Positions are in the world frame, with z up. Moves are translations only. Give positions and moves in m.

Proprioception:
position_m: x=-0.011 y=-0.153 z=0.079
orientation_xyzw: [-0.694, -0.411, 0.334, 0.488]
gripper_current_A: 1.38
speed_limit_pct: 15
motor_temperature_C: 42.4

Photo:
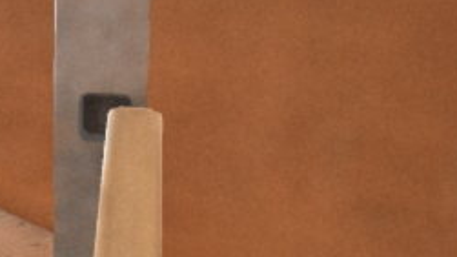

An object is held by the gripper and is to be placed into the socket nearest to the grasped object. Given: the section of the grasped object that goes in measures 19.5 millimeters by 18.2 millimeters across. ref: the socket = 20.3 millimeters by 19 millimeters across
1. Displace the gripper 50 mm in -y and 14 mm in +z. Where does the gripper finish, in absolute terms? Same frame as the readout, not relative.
x=-0.011 y=-0.203 z=0.093
